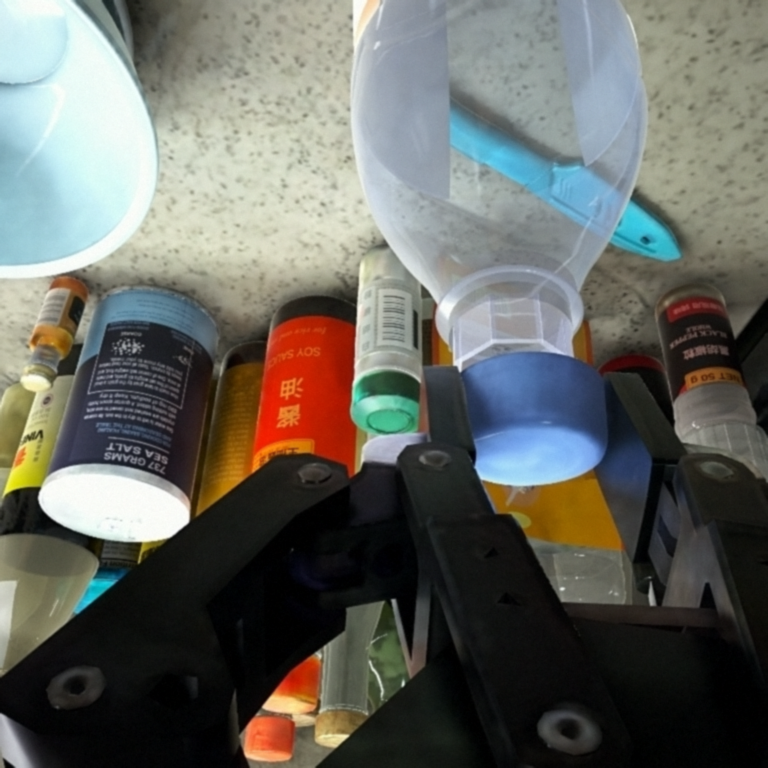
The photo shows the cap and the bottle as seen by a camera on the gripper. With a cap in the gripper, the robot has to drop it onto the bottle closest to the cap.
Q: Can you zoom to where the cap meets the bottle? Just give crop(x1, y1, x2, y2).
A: crop(370, 220, 660, 510)
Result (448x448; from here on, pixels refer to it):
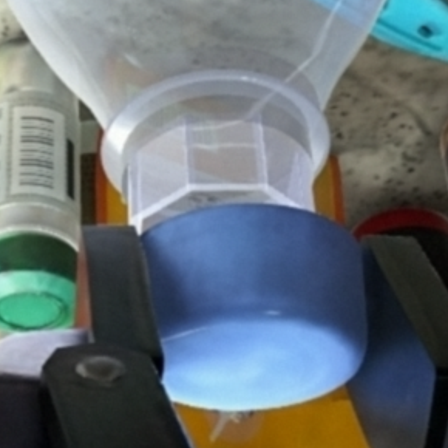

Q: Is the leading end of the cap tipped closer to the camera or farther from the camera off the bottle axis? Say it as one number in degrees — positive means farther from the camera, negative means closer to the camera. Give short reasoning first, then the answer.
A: If it were straight, the cap would be seen about 55° from end-on
It's seen about 61° from end-on
Its rear end leans 61 - 55 = 6° farther from the camera, so its leading end points closer to the camera
Answer: -6

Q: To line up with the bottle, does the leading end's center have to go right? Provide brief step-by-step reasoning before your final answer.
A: Leading end at (239, 264), bottle at (220, 239)
Gap along the axis ≈ 5.8 mm
Pushed straight on, it lands at (236, 230)
Its miss has a component of 17.2 px right
Scale that way ≈ 7.32 px/mm
Offset = 17.2 / 7.32 = 2.3 mm
Answer: No

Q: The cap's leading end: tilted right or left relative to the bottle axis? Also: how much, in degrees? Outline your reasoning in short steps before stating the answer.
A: Leading end at (239, 264)
10 mm back along its center line: (243, 331)
If it were straight, that would be at (244, 327)
The difference has a component of 1.2 px left
At about 7.76 px/mm, that's 1.2 / 7.76 = 0.2 mm
Its rear end leans asin(0.2 / 10) = 1° that way, so its leading end points right
Answer: Right, 1°

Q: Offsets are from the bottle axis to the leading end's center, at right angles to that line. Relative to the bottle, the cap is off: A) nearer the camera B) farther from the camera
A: A

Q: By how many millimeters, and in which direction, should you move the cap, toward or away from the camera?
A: 2.0 mm away from the camera
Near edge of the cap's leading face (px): (235, 201)
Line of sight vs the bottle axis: 54°
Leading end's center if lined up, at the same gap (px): (222, 274)
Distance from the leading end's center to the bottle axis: 3.1 mm
